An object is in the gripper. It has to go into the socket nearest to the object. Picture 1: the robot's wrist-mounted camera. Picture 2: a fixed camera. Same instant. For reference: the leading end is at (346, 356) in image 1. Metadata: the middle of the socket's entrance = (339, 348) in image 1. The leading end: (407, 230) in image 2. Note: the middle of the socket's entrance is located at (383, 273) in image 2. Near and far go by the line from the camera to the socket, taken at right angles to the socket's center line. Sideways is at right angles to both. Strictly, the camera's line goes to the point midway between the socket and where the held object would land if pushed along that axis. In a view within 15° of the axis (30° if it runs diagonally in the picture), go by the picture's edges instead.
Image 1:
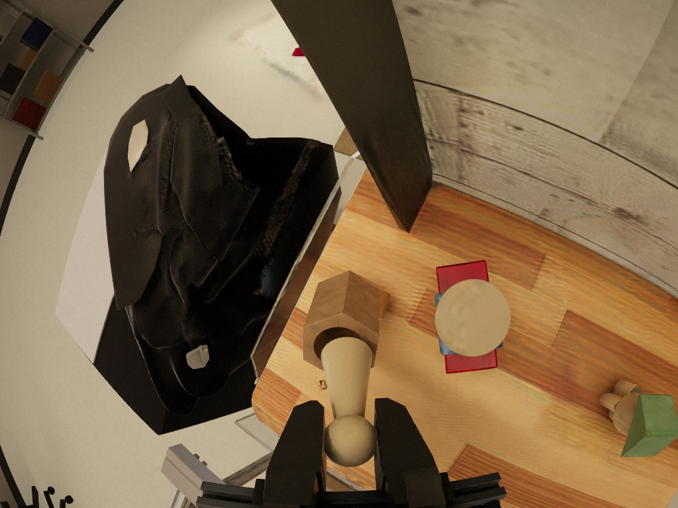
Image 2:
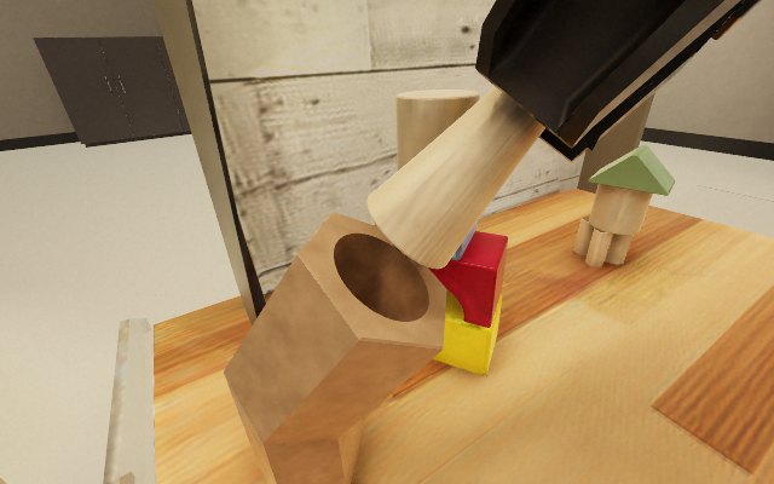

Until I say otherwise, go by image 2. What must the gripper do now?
Tilt the object's rear end 3° to the left and 5° toward the viewer, pivoting on its leading end. Shift the object 2.3 mm to the right and 5.1 mm toward the viewer. Then slide it straight in.
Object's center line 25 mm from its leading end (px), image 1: (348, 394)
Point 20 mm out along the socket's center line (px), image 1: (335, 374)
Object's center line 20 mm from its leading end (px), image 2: (466, 165)
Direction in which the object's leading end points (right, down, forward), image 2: [-0.61, 0.68, 0.41]
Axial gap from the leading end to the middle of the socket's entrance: 10.3 mm
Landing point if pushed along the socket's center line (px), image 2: (383, 259)
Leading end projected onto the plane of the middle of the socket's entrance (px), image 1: (348, 343)
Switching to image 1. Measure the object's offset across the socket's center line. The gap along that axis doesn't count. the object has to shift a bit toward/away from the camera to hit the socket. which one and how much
away, 4.0 mm
